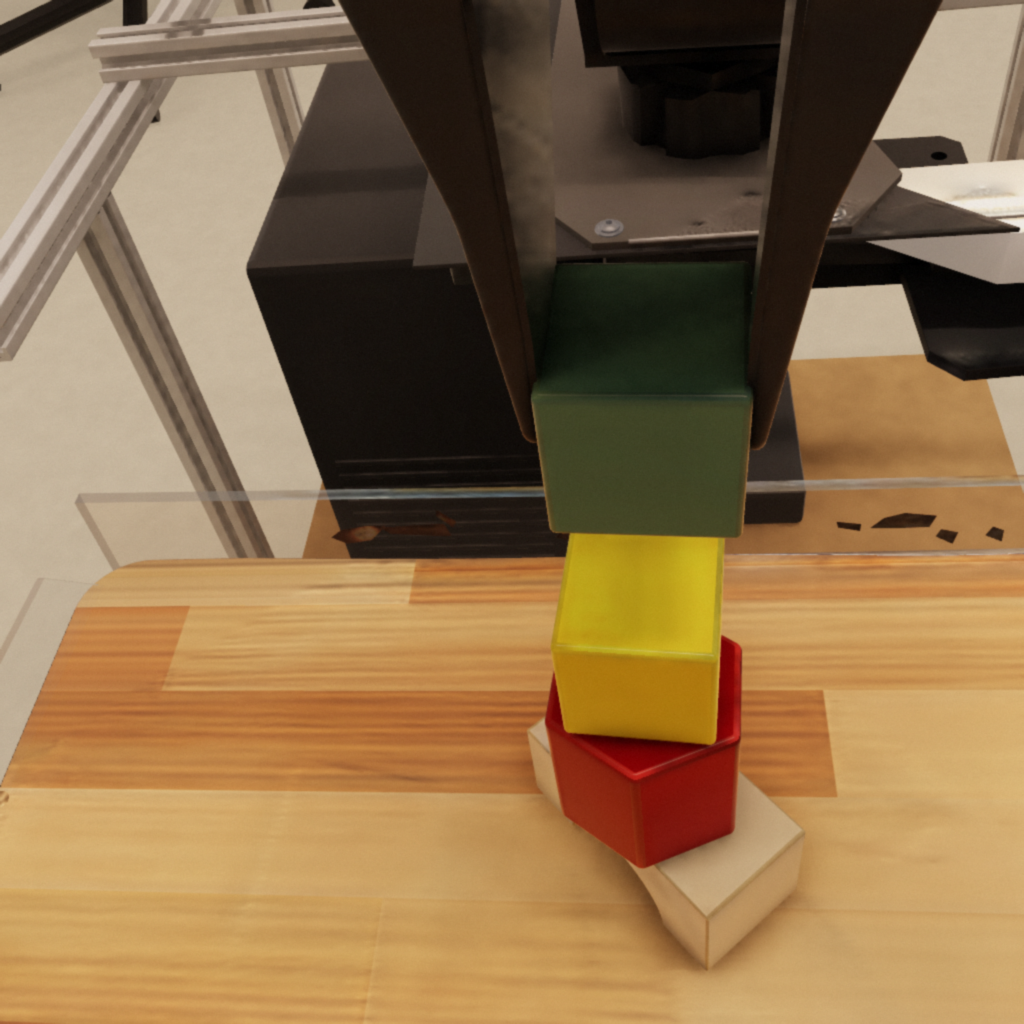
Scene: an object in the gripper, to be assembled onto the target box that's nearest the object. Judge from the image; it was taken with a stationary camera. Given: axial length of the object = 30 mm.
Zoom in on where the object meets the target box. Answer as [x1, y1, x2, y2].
[360, 200, 980, 820]
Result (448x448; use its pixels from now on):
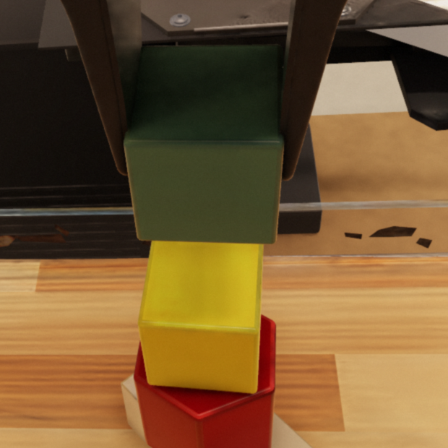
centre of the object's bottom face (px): [208, 193]
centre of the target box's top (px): [201, 277]
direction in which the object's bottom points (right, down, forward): [0.12, 0.63, 0.77]
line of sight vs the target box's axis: 38°
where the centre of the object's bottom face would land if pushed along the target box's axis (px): [212, 271]
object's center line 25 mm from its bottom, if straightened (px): [205, 105]
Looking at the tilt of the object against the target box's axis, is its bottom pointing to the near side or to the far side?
far side
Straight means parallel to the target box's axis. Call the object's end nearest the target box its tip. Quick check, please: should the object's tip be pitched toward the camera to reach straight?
Yes
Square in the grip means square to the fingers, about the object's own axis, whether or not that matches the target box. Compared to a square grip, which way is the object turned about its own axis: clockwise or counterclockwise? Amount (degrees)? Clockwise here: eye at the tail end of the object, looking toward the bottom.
counterclockwise, 1°
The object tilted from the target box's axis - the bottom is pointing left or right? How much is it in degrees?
0°
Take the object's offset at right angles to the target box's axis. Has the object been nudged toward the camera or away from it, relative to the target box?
Away from it
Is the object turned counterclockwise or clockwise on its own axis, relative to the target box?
counterclockwise
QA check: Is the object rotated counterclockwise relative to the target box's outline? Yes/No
Yes
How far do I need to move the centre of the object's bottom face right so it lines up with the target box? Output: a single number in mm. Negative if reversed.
-2.7
